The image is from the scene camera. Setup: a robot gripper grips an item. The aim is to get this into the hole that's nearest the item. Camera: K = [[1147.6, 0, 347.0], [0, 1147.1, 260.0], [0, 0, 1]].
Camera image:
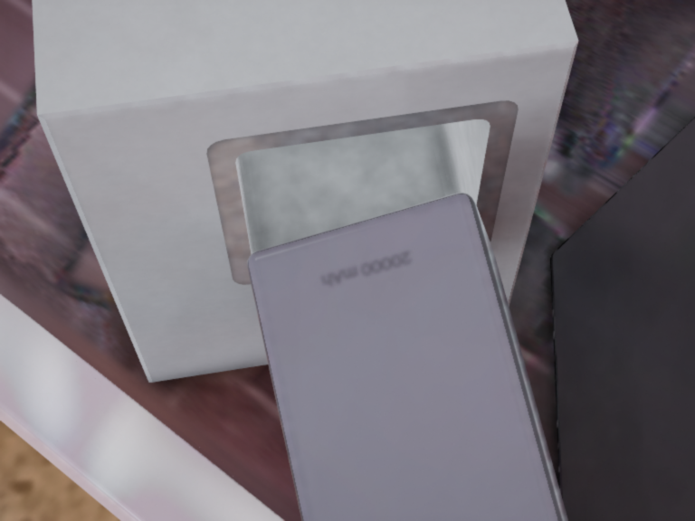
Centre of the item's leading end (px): [375, 246]
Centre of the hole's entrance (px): [363, 201]
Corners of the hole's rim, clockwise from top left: [234, 153], [491, 117], [470, 241], [254, 273]
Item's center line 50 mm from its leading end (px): [427, 456]
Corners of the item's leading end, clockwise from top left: [243, 251], [467, 186], [489, 242], [299, 295]
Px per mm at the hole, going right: 4.3
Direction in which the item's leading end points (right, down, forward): [-0.22, -0.94, 0.27]
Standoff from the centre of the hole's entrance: 10.2 mm
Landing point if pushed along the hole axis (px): [367, 209]
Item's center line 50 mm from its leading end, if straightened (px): [416, 448]
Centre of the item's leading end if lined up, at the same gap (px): [370, 238]
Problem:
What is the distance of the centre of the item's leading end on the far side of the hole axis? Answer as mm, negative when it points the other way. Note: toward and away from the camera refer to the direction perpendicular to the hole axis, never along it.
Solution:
4.1
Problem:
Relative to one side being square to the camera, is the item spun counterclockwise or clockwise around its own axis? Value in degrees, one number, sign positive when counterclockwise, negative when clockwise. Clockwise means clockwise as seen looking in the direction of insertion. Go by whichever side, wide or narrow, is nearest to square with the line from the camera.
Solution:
7
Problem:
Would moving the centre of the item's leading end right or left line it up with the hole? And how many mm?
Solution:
Left, 0.7 mm
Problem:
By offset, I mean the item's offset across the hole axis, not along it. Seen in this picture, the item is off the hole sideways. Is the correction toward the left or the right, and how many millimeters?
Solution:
Toward the left, 0.7 mm
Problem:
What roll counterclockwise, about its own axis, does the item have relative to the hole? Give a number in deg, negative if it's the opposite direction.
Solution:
14
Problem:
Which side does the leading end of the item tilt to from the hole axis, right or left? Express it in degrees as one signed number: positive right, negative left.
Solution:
-2
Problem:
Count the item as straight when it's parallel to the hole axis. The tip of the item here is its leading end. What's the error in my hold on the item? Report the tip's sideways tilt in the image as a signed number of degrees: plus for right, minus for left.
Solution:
-2°
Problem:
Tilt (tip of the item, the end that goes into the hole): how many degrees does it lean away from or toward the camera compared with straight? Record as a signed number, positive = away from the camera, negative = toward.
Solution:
-12°
